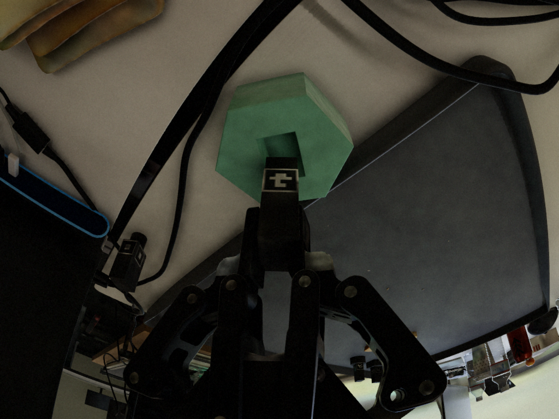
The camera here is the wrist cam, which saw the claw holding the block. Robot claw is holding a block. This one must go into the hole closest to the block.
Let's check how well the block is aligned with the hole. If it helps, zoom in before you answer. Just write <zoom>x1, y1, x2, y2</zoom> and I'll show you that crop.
<zoom>170, 70, 400, 300</zoom>
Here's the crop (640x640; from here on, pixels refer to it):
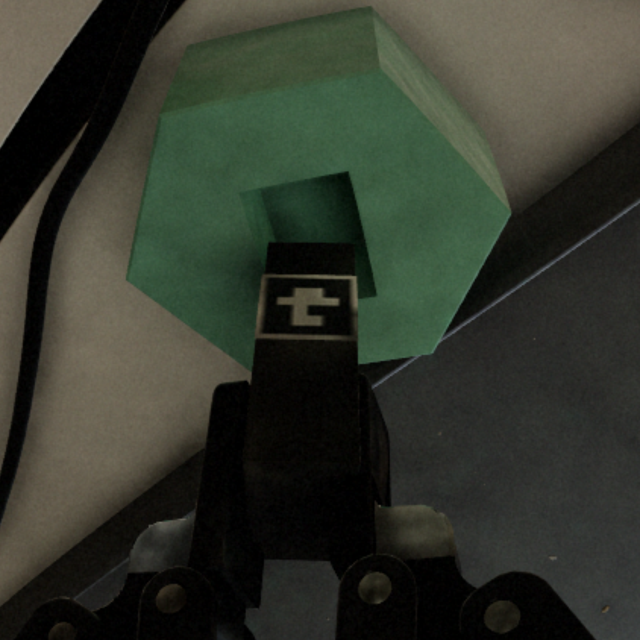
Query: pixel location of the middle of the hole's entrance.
[311, 246]
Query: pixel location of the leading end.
[310, 276]
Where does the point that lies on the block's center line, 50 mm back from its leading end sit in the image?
[303, 441]
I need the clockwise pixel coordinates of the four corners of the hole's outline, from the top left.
[237, 192], [349, 171], [377, 296], [278, 312]
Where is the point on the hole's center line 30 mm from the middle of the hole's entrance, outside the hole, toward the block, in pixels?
[308, 335]
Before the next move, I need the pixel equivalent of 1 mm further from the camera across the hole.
3.6
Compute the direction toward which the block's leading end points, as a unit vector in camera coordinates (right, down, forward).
[0.03, -0.72, 0.69]
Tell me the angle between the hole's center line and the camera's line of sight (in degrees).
36 degrees
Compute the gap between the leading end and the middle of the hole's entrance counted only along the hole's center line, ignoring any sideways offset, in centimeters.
0.1 cm
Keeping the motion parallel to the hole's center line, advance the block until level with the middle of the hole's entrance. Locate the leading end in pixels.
[310, 275]
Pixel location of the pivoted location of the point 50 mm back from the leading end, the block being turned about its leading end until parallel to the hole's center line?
[305, 442]
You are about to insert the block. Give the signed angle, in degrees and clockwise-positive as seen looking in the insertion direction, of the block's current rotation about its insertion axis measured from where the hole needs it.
+14°
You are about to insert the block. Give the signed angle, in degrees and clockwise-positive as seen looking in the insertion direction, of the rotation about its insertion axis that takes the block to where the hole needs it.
-14°
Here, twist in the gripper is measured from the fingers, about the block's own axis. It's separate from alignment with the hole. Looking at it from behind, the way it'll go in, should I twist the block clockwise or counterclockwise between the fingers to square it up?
counterclockwise
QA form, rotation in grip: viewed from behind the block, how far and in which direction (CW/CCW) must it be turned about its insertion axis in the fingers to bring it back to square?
14° CCW
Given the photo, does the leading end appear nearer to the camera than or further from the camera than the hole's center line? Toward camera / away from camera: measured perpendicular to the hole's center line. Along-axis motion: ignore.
further
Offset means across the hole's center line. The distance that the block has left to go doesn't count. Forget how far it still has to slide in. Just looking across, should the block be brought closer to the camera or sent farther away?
closer
